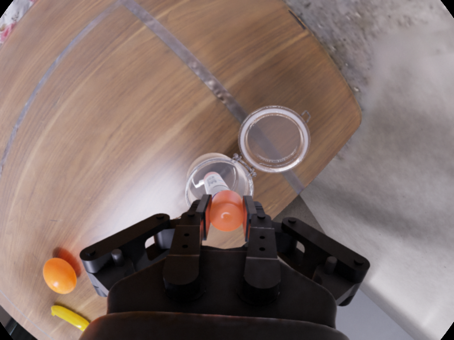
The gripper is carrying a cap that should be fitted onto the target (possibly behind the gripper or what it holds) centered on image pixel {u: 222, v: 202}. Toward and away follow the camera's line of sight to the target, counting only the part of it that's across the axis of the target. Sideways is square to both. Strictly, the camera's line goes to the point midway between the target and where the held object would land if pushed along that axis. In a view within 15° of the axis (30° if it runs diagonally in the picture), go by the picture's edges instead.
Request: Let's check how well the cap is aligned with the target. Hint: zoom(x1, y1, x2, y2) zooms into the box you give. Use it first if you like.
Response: zoom(170, 150, 270, 250)
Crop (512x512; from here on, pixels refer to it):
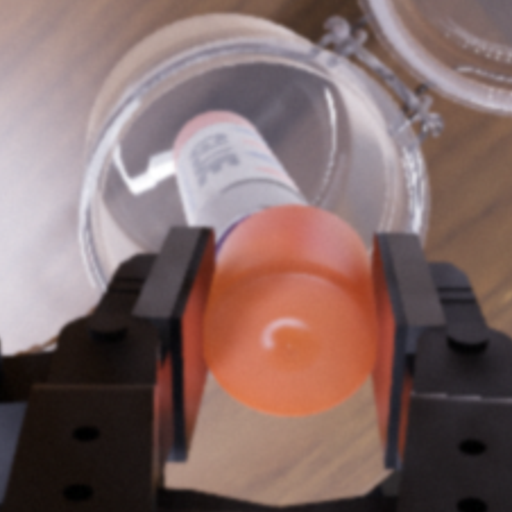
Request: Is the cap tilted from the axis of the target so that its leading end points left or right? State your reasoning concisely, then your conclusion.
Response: Leading end at (293, 277)
20 mm back along its center line: (290, 330)
If it were straight, that would be at (317, 322)
The difference has a component of 27.2 px left
At about 6.53 px/mm, that's 27.2 / 6.53 = 4.2 mm
Its tail end leans asin(4.2 / 20) = 12° that way, so its leading end points right
Final answer: Right
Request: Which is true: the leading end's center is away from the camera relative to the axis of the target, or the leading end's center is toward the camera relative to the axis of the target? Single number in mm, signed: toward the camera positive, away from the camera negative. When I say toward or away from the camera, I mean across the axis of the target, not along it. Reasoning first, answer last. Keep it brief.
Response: Leading end at (293, 277), target at (269, 267)
Gap along the axis ≈ 22.0 mm
Pushed straight on, it lands at (273, 238)
Its miss has a component of 24.0 px toward the camera
Scale that way ≈ 4.78 px/mm
Offset = 24.0 / 4.78 = 5.0 mm
Final answer: 5.0
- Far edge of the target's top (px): (295, 319)
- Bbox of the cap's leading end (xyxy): [215, 204, 372, 346]
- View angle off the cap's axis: 24 degrees
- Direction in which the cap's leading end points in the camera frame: [0.02, -0.23, 0.97]
